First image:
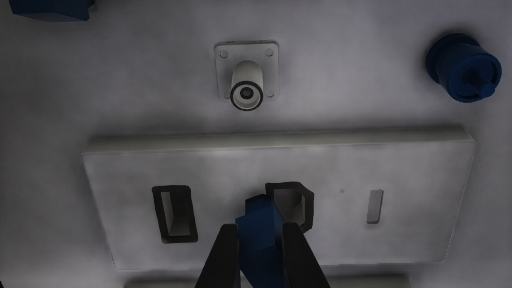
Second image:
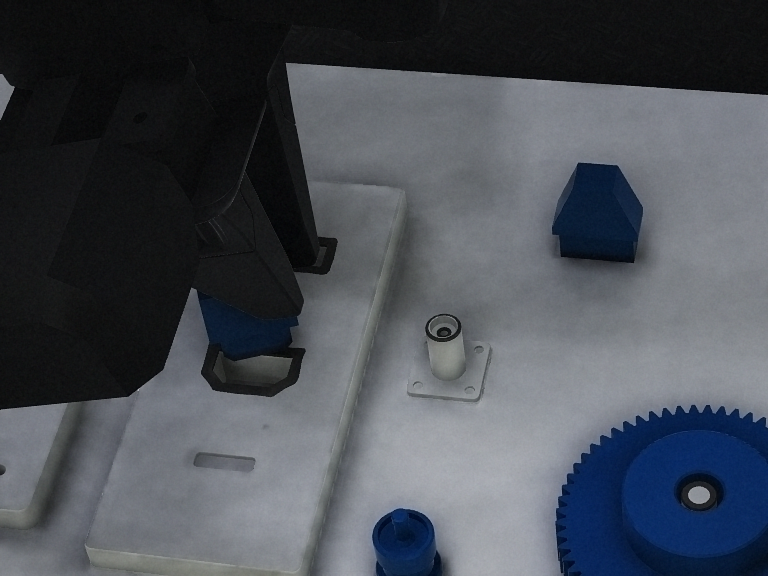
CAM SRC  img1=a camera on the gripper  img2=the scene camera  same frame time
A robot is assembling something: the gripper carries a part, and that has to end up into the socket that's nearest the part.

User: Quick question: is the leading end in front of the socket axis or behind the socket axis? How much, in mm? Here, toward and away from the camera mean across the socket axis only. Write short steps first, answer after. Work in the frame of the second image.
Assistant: The second image: leading end at (257, 343), socket at (250, 368)
The first image: leading end at (267, 214), socket at (289, 211)
Let g be the gap along the axis, d the offset away from the second image's camera, and s the offset to the right in the second image
s ≈ 2.9 mm
In the second image it looks 5.4 mm out along the axis: 0.65 g + 0.76 d = 5.4
In the first image it looks -7.0 mm across the axis (right is positive): -0.94 d - 0.34 s = -7.0
Solving: g = 0.8 mm, d = 6.4 mm
=> behind, 6.4 mm
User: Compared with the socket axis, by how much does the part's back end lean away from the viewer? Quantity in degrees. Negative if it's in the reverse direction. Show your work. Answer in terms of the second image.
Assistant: If it were straight, the part would be seen about 41° from end-on
It's seen about 40° from end-on
Its back end leans 41 - 40 = 1° toward the viewer, so its leading end points away from the viewer
=> -1
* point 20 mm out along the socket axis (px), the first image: (294, 258)
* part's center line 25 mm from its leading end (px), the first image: (270, 274)
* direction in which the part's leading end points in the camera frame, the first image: [-0.01, -0.52, 0.86]
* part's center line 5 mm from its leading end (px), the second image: (254, 329)
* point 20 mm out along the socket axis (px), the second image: (237, 313)
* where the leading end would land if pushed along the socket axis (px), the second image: (257, 345)
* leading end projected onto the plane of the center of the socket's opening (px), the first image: (267, 212)
